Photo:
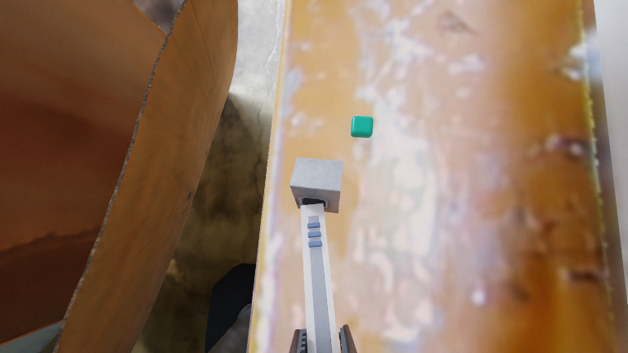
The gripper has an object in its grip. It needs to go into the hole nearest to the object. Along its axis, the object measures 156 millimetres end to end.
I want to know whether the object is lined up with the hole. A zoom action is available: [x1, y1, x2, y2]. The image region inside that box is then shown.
[220, 180, 360, 320]
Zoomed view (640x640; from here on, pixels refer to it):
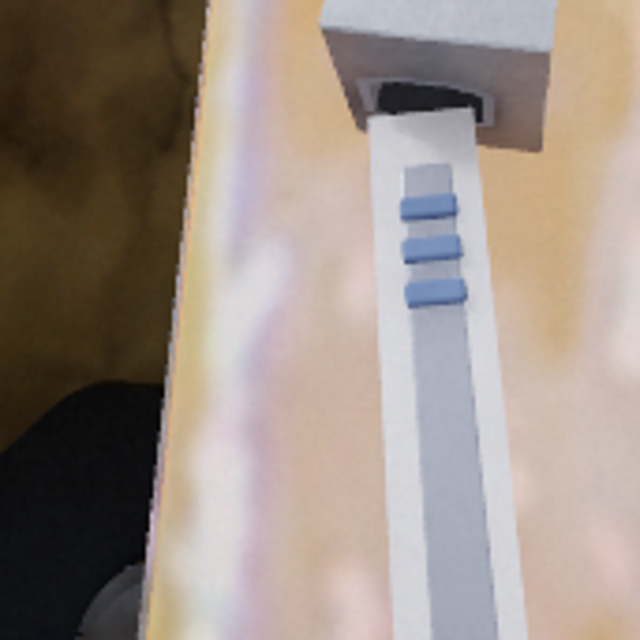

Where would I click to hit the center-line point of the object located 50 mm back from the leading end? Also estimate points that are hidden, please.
x=447, y=420

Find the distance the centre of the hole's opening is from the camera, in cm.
16.1 cm

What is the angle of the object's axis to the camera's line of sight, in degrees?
66 degrees

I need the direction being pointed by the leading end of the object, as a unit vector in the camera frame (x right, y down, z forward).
[-0.08, -0.84, 0.54]

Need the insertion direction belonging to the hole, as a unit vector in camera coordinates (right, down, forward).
[0.16, -0.84, 0.52]

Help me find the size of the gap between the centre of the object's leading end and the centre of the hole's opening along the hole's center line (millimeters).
3.3 mm

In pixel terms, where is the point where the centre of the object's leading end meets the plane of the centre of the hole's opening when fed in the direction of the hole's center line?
x=425, y=107

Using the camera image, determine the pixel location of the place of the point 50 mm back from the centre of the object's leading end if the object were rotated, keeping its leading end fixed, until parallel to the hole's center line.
x=370, y=418

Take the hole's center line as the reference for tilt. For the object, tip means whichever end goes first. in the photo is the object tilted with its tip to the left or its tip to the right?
left

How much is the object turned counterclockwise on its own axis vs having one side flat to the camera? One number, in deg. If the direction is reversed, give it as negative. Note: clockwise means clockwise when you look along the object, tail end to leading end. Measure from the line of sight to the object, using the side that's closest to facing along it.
2
